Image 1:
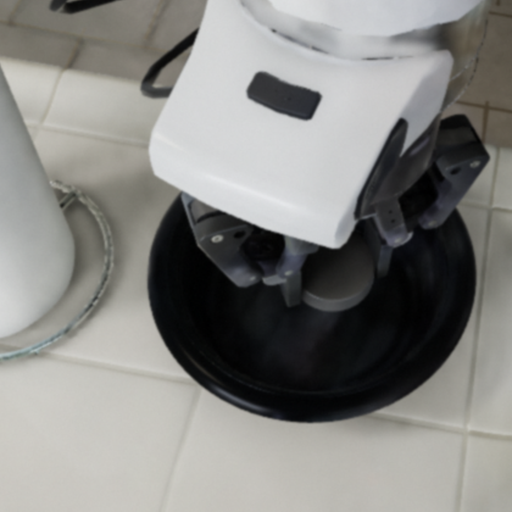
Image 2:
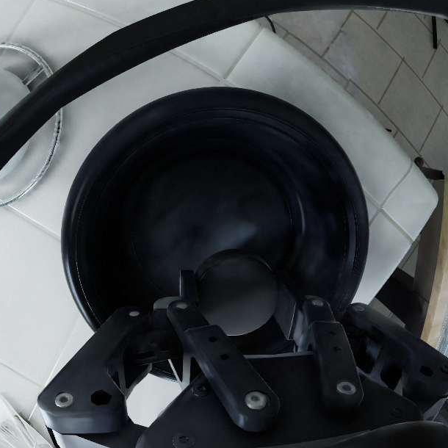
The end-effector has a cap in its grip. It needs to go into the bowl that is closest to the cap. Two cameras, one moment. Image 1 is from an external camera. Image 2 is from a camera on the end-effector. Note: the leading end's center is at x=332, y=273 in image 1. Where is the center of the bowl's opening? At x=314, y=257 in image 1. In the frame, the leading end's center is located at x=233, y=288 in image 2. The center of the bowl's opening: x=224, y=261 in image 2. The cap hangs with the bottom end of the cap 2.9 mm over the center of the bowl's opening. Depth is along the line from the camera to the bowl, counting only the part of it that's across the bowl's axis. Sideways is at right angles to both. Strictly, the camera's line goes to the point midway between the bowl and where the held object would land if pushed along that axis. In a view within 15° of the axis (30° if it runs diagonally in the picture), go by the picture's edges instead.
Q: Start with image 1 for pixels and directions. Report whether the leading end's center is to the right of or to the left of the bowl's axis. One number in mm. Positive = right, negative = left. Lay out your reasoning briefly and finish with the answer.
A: Leading end at x=332, y=273, bowl at x=314, y=257
Gap along the axis ≈ 2.9 mm
Pushed straight in, it lands at x=332, y=276
Its miss has a component of 18.7 px right
Scale that way ≈ 1.82 px/mm
Offset = 18.7 / 1.82 = 10.3 mm
So: 10.3
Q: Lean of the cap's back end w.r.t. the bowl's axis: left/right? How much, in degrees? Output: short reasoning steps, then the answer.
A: Leading end at x=332, y=273
10 mm back along its center line: x=332, y=265
If it were straight, that would be at x=332, y=265
The difference has a component of 0.1 px right
At about 1.87 px/mm, that's 0.1 / 1.87 = 0.1 mm
Its back end leans asin(0.1 / 10) = 1° that way, so its leading end points left
So: 1° right
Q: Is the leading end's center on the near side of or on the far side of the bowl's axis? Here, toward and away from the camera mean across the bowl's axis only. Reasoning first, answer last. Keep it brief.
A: Image 1: leading end at x=332, y=273, bowl at x=314, y=257
Image 2: leading end at x=233, y=288, bowl at x=224, y=261
Let g be the gap along the axis, d the offset away from image 1's camera, and s the offset to the right in image 1
s ≈ 10.3 mm
In image 1 it looks -8.8 mm out along the axis: 0.48 g + 0.88 d - 0.02 s = -8.8
In image 2 it looks 15.2 mm out along the axis: 0.38 g - 0.65 d + 0.66 s = 15.2
Solving: g = 2.8 mm, d = -11.3 mm
So: Near side
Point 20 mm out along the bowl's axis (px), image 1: x=314, y=239
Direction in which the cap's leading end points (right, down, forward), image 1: [-0.10, 0.52, 0.85]
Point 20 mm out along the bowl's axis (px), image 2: x=230, y=276
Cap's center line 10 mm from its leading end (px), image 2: x=236, y=296
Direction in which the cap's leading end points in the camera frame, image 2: [0.00, -0.37, 0.93]
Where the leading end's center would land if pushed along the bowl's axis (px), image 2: x=232, y=285
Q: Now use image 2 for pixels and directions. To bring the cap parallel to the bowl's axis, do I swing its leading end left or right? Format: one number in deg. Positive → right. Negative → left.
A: 0
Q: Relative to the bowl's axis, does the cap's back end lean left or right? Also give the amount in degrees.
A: 0°
